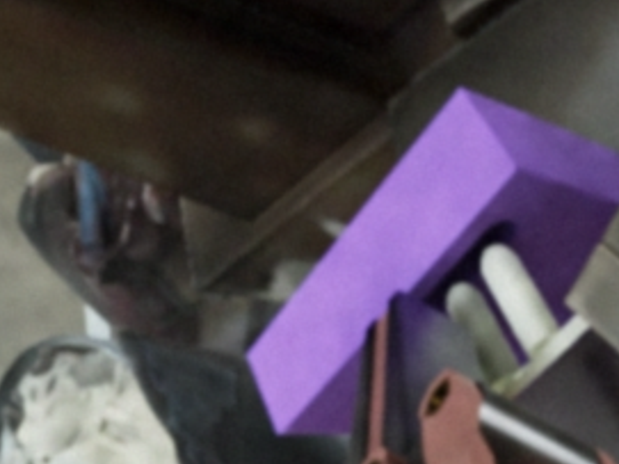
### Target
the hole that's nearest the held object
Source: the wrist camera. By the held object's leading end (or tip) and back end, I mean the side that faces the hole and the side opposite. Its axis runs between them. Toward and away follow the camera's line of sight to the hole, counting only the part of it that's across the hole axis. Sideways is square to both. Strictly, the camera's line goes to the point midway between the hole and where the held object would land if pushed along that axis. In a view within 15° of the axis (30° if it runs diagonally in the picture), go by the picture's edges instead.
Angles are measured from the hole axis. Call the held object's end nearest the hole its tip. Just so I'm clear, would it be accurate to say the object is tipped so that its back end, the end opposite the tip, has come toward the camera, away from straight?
Yes
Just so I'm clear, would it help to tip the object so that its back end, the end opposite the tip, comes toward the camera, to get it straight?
No
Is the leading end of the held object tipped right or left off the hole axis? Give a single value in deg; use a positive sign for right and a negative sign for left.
1.4
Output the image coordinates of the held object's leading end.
(442, 310)
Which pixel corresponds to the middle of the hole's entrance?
(447, 291)
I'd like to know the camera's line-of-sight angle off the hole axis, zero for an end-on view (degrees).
59.2°
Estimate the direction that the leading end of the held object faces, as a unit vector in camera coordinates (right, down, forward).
[-0.31, -0.74, 0.60]
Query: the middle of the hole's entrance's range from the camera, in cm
21.9 cm
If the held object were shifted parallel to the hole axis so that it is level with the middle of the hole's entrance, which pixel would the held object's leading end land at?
(436, 298)
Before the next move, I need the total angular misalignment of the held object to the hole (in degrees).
4.6°
